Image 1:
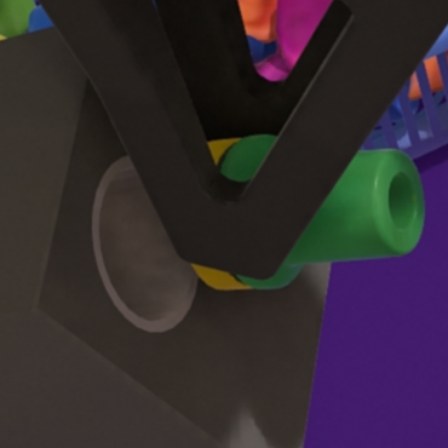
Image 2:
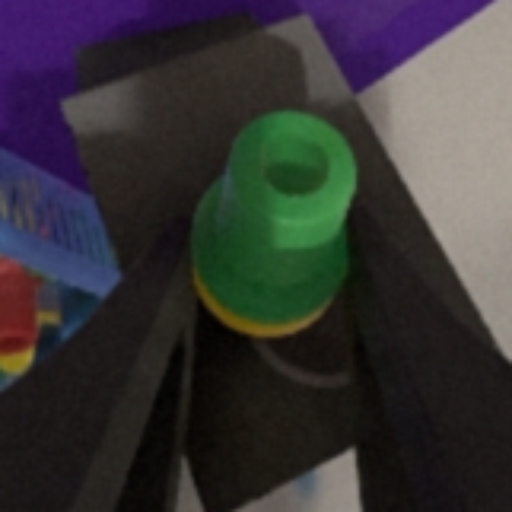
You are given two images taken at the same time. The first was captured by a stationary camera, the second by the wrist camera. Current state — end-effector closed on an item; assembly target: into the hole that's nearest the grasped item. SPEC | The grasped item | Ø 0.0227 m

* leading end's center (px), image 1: (217, 215)
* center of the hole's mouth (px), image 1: (147, 243)
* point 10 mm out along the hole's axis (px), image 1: (202, 233)
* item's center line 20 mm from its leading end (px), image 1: (333, 206)
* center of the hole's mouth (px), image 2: (322, 293)
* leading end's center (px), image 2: (265, 259)
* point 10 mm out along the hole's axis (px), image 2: (332, 276)
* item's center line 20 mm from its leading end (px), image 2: (281, 203)
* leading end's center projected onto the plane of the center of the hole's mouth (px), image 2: (262, 271)
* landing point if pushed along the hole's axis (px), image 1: (181, 222)
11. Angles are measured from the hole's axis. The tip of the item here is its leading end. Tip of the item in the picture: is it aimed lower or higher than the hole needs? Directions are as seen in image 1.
higher
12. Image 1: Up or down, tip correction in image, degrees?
Down 6°
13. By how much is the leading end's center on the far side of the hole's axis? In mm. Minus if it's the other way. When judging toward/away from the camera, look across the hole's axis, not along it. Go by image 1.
9.7
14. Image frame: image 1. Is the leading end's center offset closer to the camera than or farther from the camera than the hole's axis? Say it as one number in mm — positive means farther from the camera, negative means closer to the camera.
9.7
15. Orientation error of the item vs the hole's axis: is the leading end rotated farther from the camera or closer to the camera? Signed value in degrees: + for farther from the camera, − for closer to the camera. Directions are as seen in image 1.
-1
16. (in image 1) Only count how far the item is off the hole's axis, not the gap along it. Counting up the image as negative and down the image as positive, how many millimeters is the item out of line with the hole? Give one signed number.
-2.1 mm
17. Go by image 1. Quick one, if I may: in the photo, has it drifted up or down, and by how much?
Up, 2.1 mm
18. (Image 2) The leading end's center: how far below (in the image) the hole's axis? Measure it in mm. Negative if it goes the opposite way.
-3.2
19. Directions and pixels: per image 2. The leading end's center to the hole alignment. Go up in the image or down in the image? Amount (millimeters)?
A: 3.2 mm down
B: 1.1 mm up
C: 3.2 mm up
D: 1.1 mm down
A
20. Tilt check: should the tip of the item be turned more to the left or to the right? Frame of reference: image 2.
right
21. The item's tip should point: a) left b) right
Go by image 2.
b
